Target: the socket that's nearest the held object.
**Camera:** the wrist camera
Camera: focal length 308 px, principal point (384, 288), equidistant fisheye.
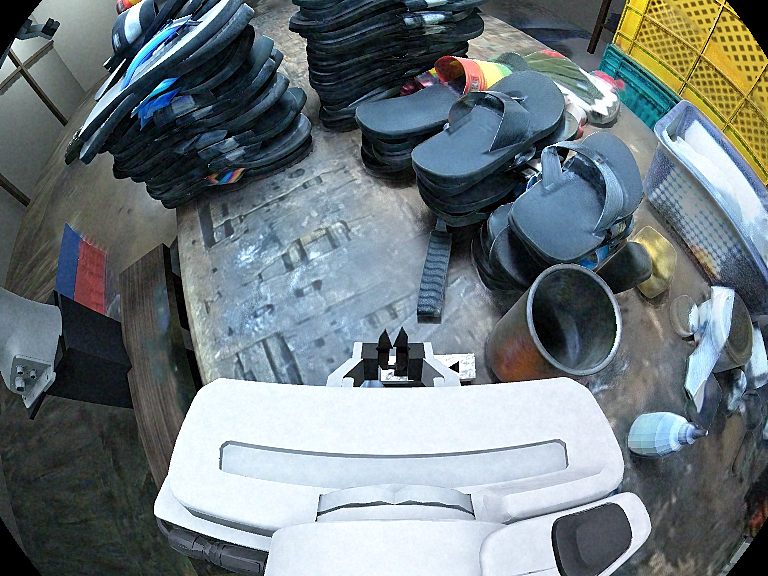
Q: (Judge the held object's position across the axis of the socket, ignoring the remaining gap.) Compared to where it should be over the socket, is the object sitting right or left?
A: left
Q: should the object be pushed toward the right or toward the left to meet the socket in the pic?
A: toward the right
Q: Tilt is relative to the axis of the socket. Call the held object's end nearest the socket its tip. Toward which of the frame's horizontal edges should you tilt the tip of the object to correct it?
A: Toward the top edge
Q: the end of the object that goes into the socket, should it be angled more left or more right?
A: right
